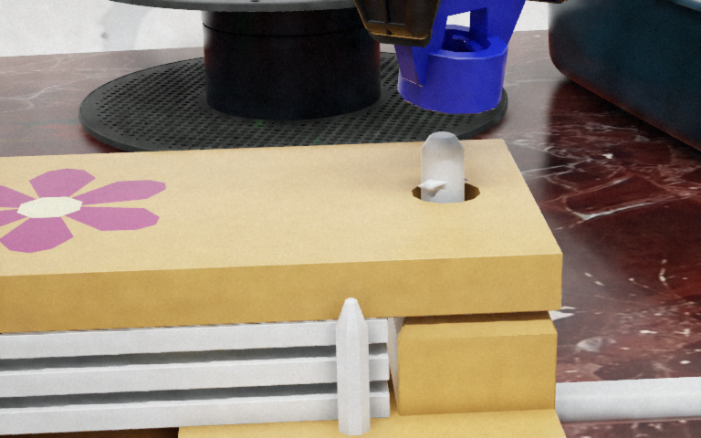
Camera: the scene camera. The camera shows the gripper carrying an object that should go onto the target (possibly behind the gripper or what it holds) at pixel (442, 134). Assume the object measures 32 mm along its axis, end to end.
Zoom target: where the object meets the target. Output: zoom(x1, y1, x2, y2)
zoom(310, 0, 550, 240)
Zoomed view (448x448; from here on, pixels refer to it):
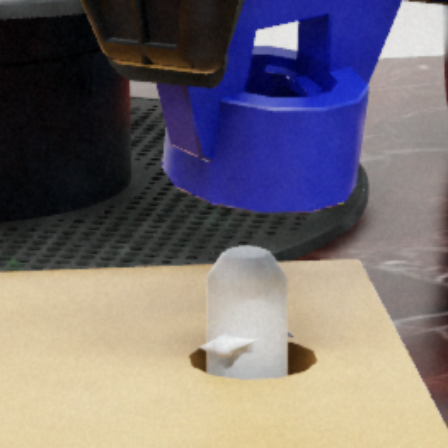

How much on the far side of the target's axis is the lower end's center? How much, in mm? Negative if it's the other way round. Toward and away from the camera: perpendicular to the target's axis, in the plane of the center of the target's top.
-1.2

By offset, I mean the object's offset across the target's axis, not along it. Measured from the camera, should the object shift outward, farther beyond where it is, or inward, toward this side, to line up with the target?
Outward

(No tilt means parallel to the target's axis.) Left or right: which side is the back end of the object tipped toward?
Right

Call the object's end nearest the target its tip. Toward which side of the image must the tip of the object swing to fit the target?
Right

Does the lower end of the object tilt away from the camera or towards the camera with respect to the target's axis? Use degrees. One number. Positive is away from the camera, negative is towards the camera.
6

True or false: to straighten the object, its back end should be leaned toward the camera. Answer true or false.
false

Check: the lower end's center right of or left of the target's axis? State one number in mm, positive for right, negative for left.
1.4
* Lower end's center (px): [258, 180]
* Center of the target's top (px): [246, 251]
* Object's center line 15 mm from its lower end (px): [274, 51]
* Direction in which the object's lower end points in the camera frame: [-0.08, 0.90, 0.43]

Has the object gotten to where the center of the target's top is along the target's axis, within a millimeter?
No
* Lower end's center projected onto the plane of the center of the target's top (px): [258, 254]
